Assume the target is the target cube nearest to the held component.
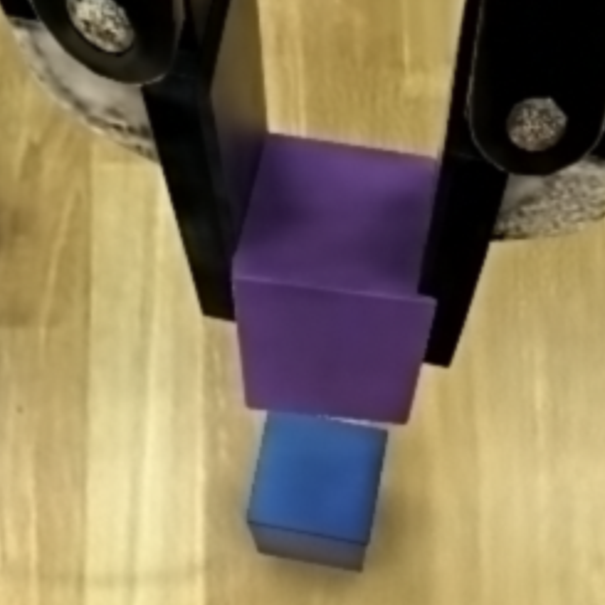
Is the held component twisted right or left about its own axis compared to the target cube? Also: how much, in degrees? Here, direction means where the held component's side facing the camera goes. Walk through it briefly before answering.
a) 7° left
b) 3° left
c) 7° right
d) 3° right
Across its leading end, its midline runs from [251, 344] to [409, 361]
Matched to the target cube, that would run from [253, 336] to [408, 369]
So it's rolled about 7° right
=> c
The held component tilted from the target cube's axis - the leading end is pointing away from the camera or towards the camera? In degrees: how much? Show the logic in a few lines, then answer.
Leading end at [331, 353]
20 mm back along its center line: [338, 248]
If it were straight, that would be at [332, 273]
The difference has a component of 27.7 px away from the camera
At about 6.84 px/mm, that's 27.7 / 6.84 = 4.0 mm
Its tail end leans asin(4.0 / 20) = 12° that way, so its leading end points towards the camera
=> towards, 12°
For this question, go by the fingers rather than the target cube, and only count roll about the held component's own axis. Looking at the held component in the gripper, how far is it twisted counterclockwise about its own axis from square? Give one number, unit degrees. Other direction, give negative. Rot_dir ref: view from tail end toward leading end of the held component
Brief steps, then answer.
Across its leading end, its midline runs from [251, 344] to [409, 361]
Square in the fingers, that would run from [253, 337] to [408, 368]
So it's rolled about 6° counterclockwise
=> +6
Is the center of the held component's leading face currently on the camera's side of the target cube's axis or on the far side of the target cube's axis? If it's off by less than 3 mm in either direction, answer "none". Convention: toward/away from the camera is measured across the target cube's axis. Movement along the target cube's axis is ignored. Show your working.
Leading end at [331, 353], target cube at [318, 474]
Gap along the axis ≈ 32.5 mm
Pushed straight on, it lands at [330, 436]
Its miss has a component of 38.2 px away from the camera
Scale that way ≈ 4.62 px/mm
Offset = 38.2 / 4.62 = 8.3 mm
=> far side
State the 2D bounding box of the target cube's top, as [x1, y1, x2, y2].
[243, 403, 389, 546]
